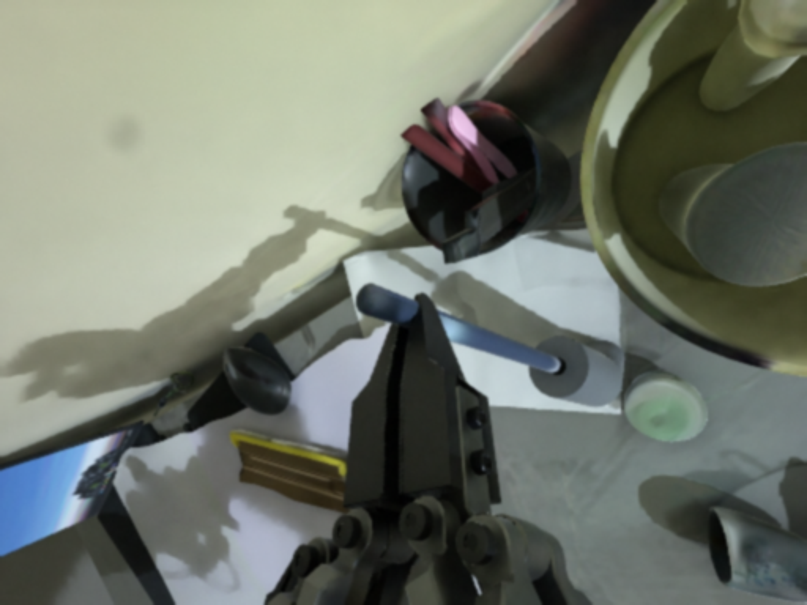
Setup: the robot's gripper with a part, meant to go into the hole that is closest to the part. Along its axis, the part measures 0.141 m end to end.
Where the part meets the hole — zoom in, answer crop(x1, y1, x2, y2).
crop(460, 310, 620, 470)
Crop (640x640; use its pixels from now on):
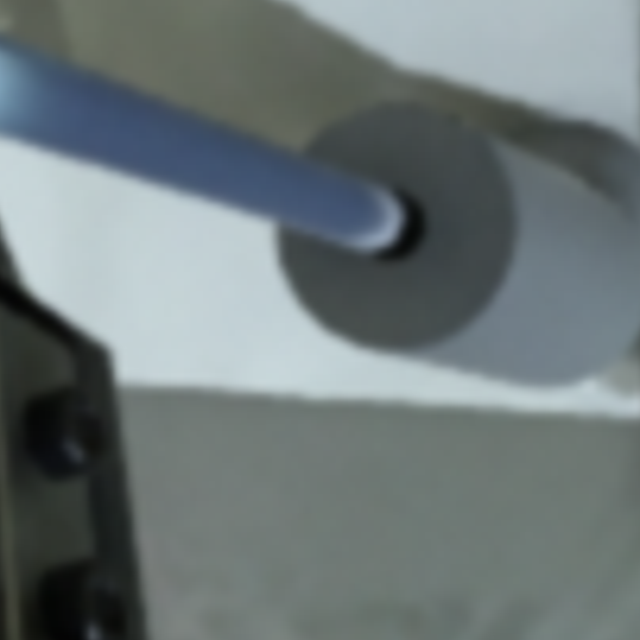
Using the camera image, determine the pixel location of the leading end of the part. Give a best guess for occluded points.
[371, 217]
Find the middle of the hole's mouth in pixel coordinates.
[389, 224]
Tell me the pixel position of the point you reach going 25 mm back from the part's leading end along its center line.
[296, 190]
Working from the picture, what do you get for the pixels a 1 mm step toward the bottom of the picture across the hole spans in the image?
7.6
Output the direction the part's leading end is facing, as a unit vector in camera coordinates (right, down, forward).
[0.62, 0.24, 0.75]
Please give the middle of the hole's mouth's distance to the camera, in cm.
23.6 cm
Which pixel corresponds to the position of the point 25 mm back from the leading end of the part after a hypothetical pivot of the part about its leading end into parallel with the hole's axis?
[281, 183]
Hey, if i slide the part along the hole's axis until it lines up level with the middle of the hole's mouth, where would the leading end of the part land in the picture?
[389, 224]
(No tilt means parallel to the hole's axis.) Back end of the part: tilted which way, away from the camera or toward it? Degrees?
Toward the camera, 5°
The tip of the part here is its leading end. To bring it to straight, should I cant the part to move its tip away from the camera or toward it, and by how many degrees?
Tip toward the camera, 5°
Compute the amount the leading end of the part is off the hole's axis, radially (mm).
0.1
